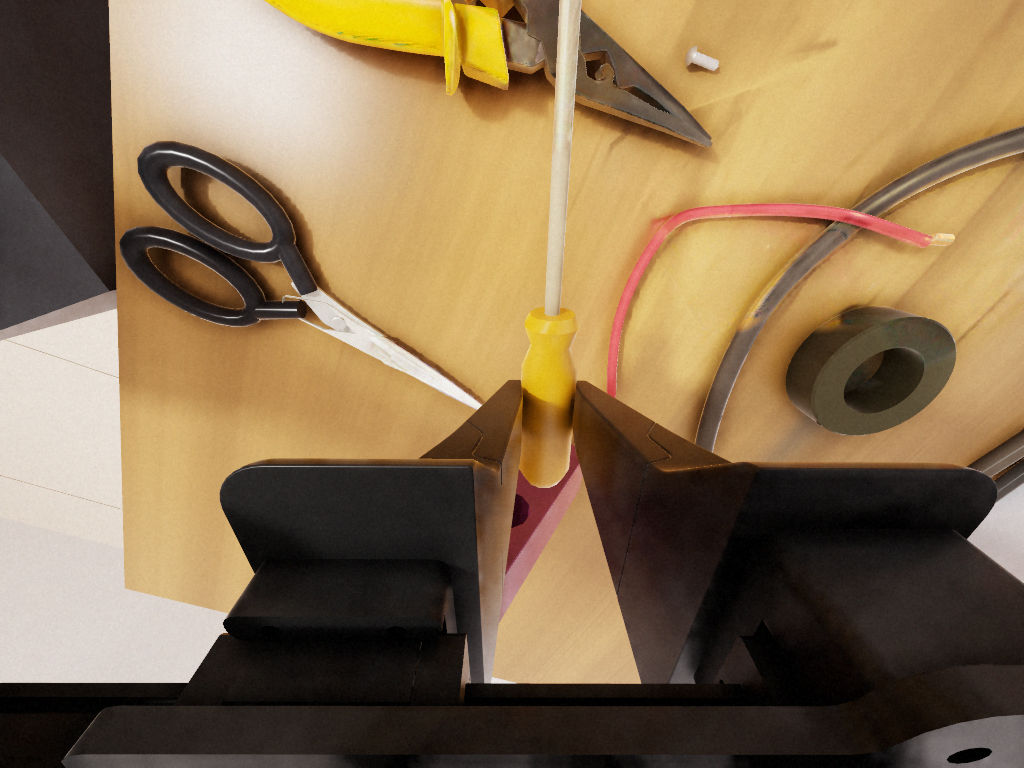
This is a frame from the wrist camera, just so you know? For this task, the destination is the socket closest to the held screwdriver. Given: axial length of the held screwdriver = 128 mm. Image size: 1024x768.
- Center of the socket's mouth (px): [505, 508]
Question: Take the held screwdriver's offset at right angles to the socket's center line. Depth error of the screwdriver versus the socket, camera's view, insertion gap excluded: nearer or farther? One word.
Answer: nearer
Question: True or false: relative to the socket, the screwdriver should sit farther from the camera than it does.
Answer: True
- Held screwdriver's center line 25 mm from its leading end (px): [546, 417]
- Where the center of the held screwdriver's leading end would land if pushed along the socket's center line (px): [534, 525]
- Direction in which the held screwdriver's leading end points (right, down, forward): [0.00, 0.87, 0.49]
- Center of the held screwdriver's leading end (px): [542, 477]
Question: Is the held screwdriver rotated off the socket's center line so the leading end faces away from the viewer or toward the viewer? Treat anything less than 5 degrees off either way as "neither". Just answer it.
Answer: neither
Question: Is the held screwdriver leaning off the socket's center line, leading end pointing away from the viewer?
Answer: Yes
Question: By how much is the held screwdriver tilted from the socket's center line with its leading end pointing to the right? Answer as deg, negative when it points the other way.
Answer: 4.4
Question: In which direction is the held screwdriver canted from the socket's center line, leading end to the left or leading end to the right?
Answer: Right
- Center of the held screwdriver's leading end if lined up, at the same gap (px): [510, 460]
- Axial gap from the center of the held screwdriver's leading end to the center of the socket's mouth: 23.0 mm
